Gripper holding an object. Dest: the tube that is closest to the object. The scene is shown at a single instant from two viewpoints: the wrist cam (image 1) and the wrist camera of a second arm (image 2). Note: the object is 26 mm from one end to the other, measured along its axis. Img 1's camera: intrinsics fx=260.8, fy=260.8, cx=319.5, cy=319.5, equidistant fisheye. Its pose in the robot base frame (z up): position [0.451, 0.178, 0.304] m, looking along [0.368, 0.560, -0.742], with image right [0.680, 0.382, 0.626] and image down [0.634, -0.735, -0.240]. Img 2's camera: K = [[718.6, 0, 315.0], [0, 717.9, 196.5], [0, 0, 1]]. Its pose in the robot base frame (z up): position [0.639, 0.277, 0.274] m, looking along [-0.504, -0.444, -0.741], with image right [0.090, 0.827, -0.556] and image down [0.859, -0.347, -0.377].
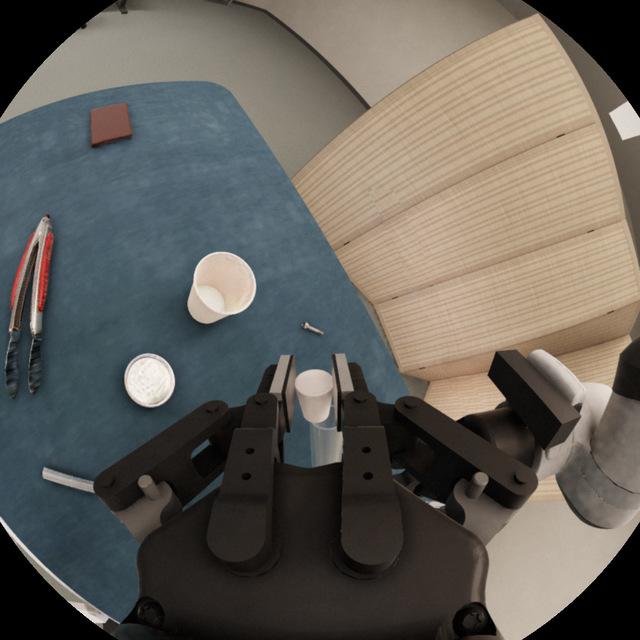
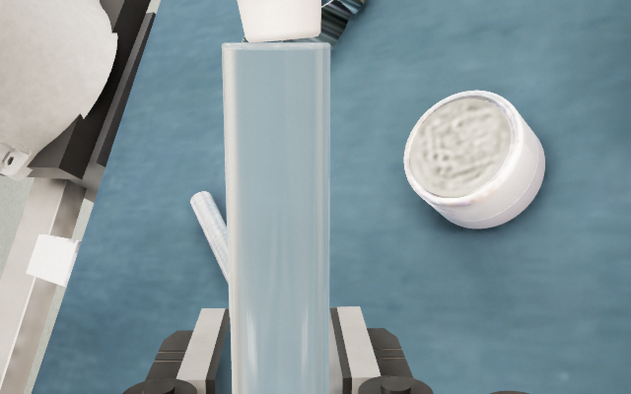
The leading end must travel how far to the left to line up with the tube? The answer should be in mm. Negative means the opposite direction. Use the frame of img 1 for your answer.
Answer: -7
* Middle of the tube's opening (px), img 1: [327, 415]
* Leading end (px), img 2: [283, 39]
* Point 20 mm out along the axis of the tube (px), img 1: [327, 390]
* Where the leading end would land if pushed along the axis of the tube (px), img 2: [283, 42]
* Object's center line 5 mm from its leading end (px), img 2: [281, 13]
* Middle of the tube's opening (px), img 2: [276, 42]
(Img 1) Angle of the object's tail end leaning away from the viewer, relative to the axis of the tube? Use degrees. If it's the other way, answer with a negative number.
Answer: -5
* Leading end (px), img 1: [316, 413]
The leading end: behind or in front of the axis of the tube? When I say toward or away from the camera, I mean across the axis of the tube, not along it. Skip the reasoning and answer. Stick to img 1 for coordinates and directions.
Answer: Behind
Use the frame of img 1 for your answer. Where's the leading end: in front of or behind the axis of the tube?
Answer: Behind
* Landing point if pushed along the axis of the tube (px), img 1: [316, 414]
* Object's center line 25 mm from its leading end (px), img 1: [314, 383]
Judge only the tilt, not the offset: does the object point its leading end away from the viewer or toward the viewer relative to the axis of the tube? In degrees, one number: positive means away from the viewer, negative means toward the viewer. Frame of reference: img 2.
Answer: -1
